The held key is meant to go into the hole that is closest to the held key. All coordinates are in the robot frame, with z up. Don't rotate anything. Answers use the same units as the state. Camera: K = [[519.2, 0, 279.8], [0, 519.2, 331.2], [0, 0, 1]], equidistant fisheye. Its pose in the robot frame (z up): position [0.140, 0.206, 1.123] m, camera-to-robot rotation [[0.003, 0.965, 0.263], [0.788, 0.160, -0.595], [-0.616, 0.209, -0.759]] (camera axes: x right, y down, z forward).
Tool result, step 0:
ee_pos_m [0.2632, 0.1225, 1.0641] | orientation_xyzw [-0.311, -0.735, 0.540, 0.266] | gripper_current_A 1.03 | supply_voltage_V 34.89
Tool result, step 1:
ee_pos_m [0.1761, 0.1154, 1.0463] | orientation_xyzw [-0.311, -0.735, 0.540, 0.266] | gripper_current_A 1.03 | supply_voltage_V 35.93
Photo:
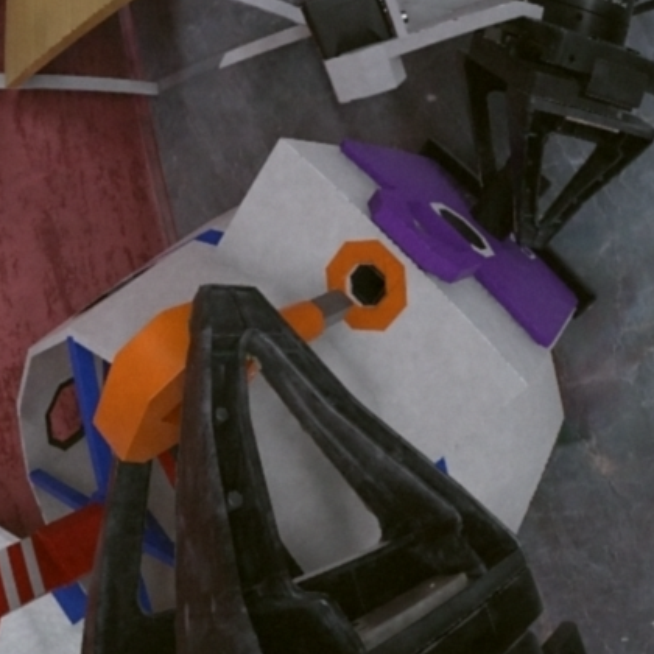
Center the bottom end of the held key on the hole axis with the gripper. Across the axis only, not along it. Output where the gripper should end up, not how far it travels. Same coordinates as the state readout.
[0.1723, 0.1162, 1.0463]

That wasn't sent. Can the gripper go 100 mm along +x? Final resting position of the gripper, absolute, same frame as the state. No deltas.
[0.2761, 0.1154, 1.0463]

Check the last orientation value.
[-0.311, -0.735, 0.540, 0.266]
